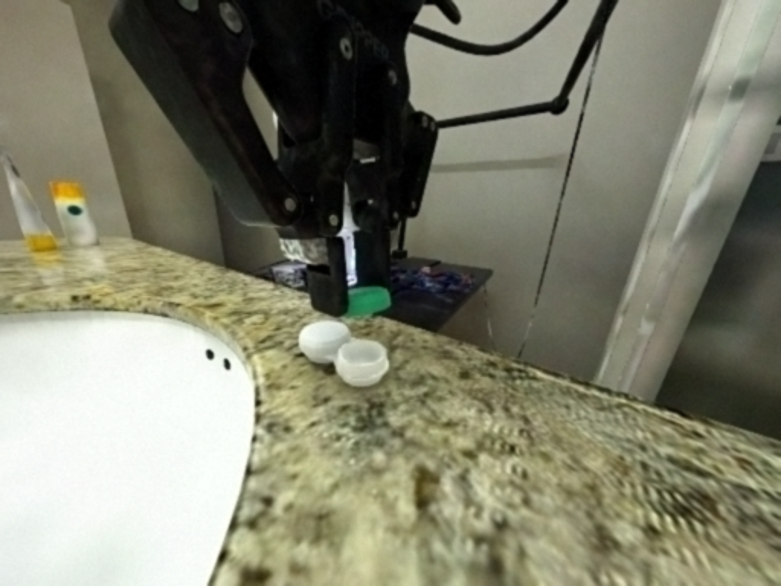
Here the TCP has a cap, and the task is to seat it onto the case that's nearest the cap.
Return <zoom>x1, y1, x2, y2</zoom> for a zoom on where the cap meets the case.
<zoom>270, 250, 430, 410</zoom>
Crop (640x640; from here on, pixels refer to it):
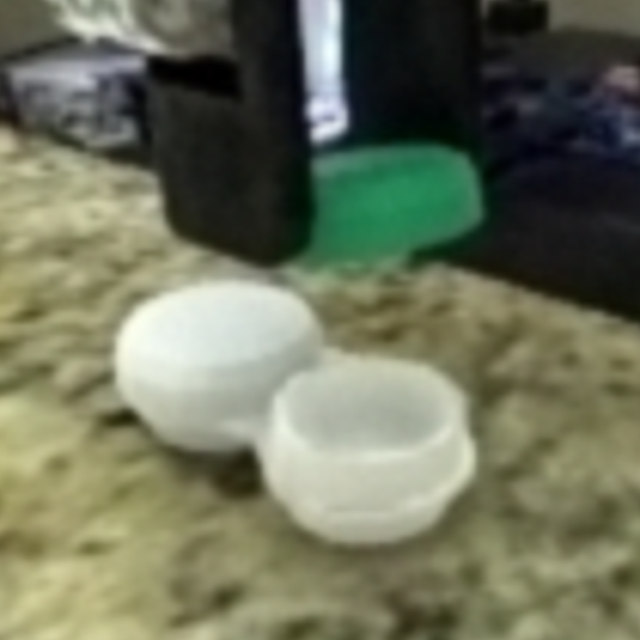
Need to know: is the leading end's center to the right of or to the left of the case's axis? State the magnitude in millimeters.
0 mm
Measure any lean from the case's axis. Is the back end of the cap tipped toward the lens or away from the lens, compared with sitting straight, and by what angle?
Away from the lens, 10°
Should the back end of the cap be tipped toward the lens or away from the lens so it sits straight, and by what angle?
Toward the lens, 10°
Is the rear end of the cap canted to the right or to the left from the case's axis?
left
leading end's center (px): (367, 234)
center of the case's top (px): (369, 403)
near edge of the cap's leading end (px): (362, 262)
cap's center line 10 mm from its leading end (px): (355, 161)
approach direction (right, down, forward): [-0.04, 0.95, 0.31]
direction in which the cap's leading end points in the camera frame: [0.14, 0.98, 0.15]
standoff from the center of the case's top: 24 mm
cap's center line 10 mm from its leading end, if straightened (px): (367, 163)
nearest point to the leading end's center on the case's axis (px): (370, 242)
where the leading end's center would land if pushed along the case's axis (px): (366, 391)
